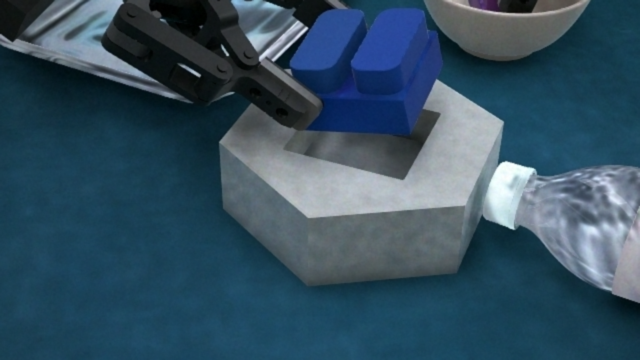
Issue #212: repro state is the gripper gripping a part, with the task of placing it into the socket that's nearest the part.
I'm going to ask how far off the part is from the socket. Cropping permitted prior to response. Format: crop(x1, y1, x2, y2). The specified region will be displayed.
crop(210, 0, 500, 290)
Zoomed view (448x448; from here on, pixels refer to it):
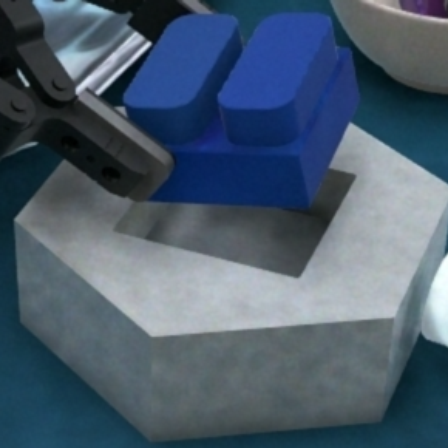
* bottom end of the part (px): [248, 151]
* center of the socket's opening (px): [237, 202]
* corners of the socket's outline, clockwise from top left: [182, 134], [357, 174], [299, 278], [111, 231]
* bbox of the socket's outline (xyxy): [111, 134, 357, 278]
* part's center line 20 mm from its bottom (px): [237, 102]
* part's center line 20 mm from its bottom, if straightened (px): [251, 100]
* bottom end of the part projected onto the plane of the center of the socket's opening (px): [246, 192]
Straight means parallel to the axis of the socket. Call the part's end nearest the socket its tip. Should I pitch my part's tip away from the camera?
No.
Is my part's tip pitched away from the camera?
Yes.
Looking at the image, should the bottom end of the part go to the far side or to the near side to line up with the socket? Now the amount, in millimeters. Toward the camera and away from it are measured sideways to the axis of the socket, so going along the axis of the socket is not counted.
near side, 5.8 mm
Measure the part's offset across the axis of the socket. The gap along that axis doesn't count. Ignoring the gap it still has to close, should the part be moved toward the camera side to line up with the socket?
Yes
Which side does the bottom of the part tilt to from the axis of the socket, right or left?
right
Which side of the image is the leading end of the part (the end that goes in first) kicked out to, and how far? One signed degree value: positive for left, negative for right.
-13°
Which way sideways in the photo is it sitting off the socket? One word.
right
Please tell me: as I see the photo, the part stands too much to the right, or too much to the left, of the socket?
Too much to the right
